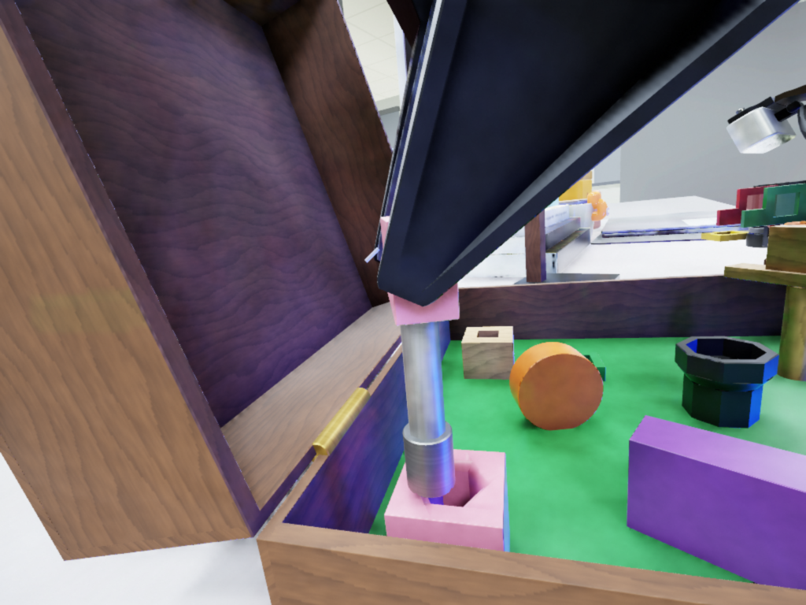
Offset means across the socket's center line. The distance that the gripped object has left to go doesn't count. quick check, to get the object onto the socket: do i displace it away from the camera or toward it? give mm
away from the camera, 2.4 mm
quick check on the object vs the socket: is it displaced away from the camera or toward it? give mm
toward the camera, 2.4 mm
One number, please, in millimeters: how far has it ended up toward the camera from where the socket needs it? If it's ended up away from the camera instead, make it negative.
+2.4 mm
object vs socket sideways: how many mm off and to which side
4.5 mm, left
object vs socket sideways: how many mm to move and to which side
4.5 mm, right
